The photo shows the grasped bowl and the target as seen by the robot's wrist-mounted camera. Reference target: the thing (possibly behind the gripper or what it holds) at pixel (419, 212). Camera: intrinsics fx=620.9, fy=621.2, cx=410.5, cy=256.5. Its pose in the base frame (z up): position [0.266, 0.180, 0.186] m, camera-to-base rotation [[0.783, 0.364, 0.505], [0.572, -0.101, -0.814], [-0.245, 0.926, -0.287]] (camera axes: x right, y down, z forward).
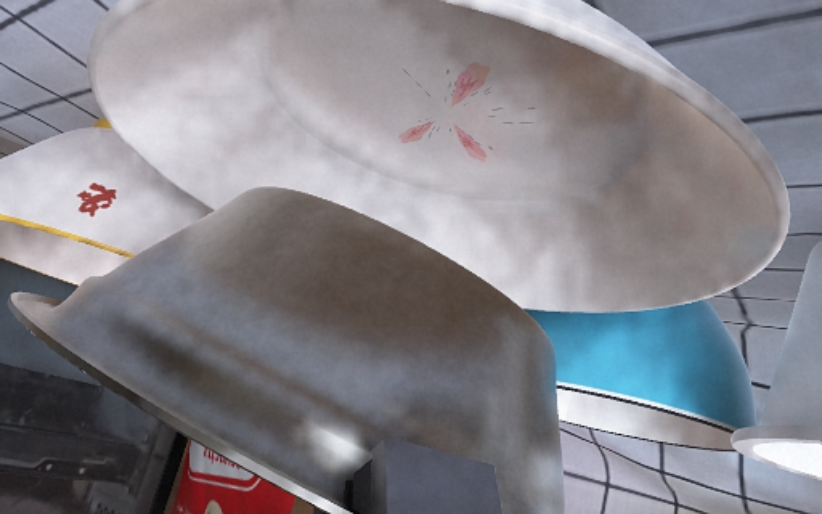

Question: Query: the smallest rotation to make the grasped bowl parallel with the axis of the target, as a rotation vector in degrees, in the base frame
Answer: [-9, 9, 0]
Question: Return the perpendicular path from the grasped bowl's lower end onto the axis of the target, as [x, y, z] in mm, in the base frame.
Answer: [-4.1, 8.2, 0.0]
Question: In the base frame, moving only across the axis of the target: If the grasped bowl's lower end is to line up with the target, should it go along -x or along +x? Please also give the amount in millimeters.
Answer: -x, 4.1 mm
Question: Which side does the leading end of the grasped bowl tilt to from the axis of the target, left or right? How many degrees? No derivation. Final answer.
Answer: Right, 12.8 degrees
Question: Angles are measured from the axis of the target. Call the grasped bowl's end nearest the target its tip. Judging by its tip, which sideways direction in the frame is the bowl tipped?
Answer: Right
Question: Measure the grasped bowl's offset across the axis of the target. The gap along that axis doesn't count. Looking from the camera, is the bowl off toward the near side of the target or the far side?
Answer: Far side
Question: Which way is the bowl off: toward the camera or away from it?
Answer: Away from the camera, 9.1 mm.
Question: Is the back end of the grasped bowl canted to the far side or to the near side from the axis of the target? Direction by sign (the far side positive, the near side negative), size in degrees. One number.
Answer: +3.0
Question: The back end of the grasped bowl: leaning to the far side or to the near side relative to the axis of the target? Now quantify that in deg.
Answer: Far side, 3.0 degrees
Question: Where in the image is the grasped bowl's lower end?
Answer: (399,276)
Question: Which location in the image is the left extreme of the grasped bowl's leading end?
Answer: (254,200)
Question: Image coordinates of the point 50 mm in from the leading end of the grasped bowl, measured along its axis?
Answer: (319,427)
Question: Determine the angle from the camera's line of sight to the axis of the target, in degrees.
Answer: 69.1 degrees
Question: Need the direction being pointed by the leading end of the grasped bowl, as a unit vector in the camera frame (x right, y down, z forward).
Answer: [0.46, -0.86, 0.23]
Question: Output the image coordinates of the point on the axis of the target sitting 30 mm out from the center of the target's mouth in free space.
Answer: (394,307)
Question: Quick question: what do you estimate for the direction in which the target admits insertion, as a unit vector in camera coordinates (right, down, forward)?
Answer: [0.25, -0.93, 0.29]
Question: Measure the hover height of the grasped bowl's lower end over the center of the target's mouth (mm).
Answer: 18.2 mm
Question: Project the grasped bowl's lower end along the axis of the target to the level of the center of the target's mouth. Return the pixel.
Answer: (414,221)
